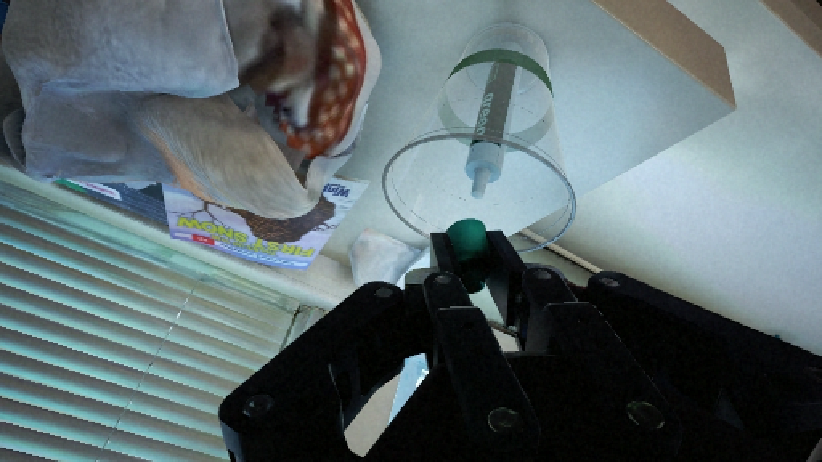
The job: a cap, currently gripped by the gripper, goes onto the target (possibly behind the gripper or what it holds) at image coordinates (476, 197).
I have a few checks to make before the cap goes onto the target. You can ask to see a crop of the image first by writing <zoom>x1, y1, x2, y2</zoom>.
<zoom>370, 150, 540, 320</zoom>
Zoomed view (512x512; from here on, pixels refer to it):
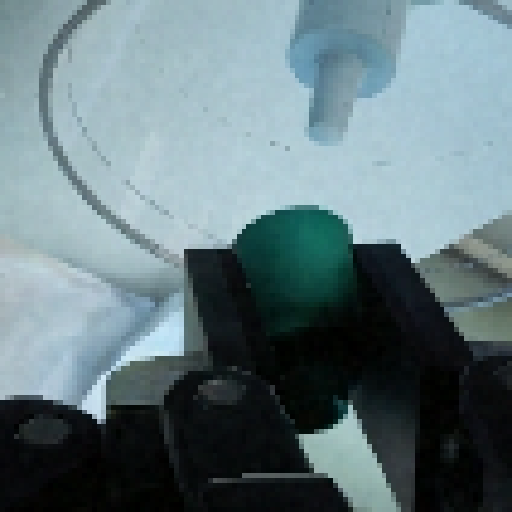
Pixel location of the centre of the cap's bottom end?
[289, 244]
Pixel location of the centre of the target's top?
[323, 141]
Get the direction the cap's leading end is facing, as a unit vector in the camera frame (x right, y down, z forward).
[-0.01, -0.78, 0.62]
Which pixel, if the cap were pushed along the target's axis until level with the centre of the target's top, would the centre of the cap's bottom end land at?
[319, 105]
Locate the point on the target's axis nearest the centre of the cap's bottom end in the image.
[294, 277]
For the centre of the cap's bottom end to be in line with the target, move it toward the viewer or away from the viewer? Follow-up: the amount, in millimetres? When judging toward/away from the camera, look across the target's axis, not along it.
8.6 mm away
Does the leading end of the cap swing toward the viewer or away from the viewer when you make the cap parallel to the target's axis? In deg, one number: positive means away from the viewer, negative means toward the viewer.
-8
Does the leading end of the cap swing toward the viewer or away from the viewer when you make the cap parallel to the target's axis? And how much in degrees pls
8 deg toward
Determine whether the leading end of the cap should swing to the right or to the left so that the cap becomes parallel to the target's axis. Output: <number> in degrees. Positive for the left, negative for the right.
-15
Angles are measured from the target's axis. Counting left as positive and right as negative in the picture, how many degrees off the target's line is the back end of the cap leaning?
-15°
